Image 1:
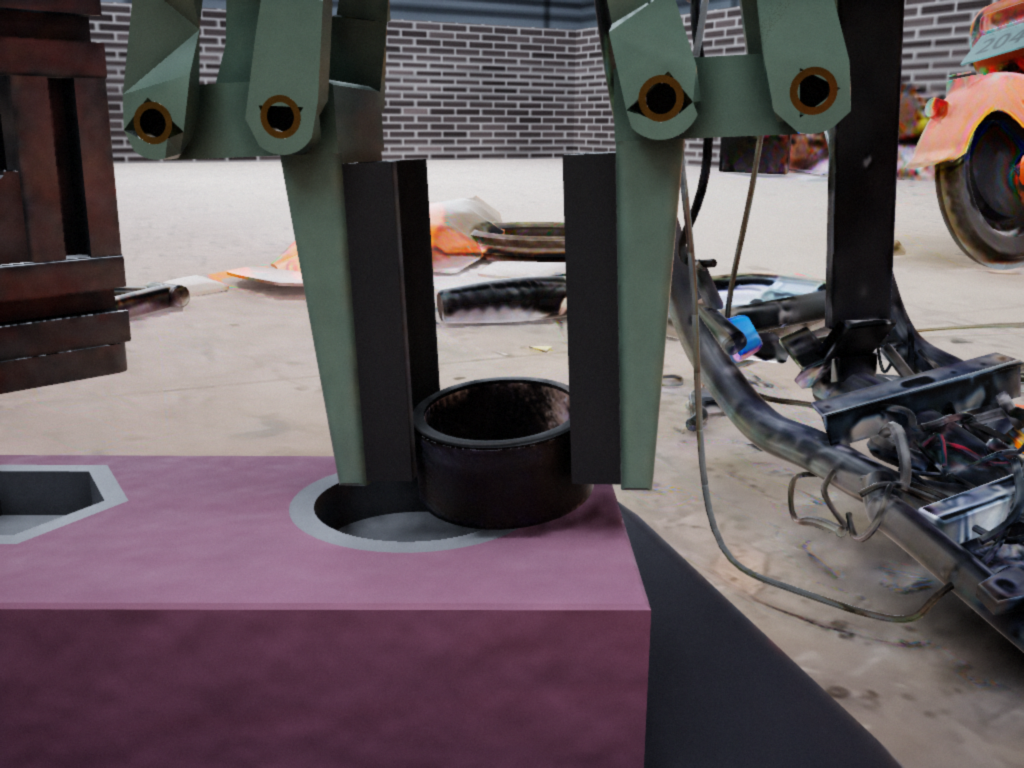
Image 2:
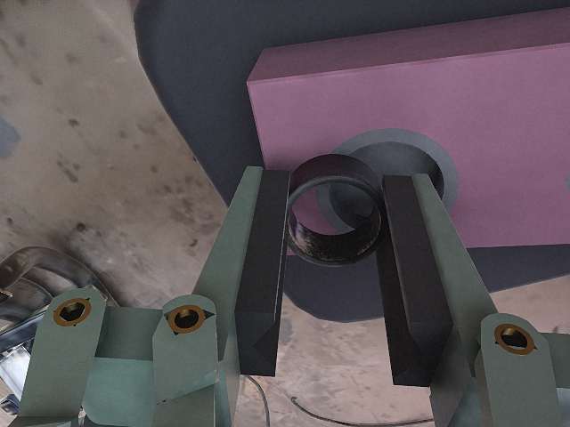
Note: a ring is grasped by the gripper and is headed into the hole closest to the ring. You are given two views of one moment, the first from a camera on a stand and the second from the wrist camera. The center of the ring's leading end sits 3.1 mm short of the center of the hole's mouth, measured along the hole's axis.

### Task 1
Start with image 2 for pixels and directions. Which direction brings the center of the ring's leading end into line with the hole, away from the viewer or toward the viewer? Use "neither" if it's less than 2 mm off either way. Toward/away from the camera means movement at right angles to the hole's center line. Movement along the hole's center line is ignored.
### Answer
neither

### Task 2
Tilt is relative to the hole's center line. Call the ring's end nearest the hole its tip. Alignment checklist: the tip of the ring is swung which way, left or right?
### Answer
left

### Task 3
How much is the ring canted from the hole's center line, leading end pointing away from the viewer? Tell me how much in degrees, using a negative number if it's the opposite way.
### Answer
7
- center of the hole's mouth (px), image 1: [414, 501]
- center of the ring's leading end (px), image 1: [506, 486]
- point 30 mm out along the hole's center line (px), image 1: [411, 328]
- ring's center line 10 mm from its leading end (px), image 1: [502, 432]
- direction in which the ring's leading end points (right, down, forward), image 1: [0.07, 0.93, 0.37]
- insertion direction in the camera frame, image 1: [-0.01, 0.97, 0.25]
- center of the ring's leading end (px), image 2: [332, 199]
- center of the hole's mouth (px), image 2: [385, 192]
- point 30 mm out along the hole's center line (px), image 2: [392, 261]
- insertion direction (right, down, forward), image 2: [0.12, -0.60, 0.79]
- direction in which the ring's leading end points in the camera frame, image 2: [0.06, -0.50, 0.87]
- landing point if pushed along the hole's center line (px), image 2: [332, 193]
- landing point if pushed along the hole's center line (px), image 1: [506, 503]

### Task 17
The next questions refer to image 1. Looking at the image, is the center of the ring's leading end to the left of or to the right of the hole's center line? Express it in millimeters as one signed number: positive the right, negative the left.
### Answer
16

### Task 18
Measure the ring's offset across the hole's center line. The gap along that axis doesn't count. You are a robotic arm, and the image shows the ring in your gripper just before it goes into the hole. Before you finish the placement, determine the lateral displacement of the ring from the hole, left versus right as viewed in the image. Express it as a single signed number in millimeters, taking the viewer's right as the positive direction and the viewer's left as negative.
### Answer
+16 mm

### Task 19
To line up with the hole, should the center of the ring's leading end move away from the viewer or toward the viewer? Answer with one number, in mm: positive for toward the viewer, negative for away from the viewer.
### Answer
-1

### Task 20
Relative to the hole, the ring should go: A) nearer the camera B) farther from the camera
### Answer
B
